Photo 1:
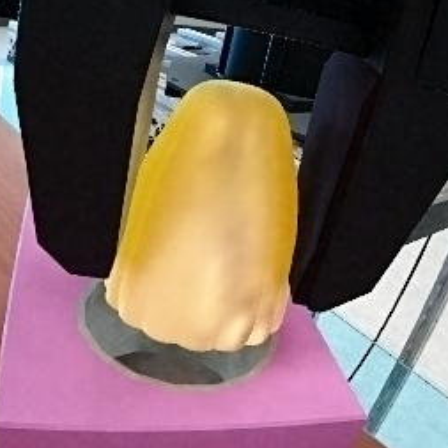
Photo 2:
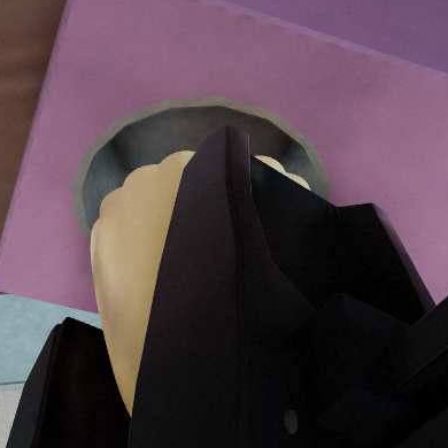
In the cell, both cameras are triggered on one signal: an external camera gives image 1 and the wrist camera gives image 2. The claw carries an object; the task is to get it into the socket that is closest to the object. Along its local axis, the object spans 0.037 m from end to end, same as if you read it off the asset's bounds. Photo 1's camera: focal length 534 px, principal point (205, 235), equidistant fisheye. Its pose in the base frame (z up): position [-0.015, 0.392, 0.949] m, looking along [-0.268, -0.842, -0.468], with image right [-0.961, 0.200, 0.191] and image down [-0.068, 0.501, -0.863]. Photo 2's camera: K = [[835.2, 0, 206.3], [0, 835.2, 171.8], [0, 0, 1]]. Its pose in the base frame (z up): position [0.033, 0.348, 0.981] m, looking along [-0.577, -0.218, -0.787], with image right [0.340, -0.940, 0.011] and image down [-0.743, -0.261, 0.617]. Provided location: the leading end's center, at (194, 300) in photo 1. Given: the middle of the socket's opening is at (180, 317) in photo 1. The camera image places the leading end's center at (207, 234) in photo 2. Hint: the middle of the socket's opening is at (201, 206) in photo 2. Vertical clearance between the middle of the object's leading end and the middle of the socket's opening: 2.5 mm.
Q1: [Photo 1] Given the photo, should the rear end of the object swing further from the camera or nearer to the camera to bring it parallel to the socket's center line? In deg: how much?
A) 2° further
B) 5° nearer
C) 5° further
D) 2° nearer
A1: B
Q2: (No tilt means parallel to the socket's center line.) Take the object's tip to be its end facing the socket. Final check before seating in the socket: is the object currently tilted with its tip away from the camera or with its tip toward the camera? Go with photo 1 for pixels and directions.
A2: It is tilted with its tip 5° toward the camera.
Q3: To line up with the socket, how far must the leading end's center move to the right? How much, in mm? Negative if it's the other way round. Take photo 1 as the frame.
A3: -2
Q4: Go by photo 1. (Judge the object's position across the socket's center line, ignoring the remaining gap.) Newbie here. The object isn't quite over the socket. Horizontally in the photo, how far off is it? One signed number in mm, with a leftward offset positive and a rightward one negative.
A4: -2 mm
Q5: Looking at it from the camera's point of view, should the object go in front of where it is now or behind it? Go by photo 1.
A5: front
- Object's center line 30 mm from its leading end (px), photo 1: (232, 129)
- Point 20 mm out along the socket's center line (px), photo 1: (202, 213)
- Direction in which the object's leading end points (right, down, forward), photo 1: [-0.20, 0.90, 0.39]
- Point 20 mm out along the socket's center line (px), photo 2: (203, 317)
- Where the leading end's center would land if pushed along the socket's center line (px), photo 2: (207, 221)
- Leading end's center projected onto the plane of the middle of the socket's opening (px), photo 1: (192, 311)
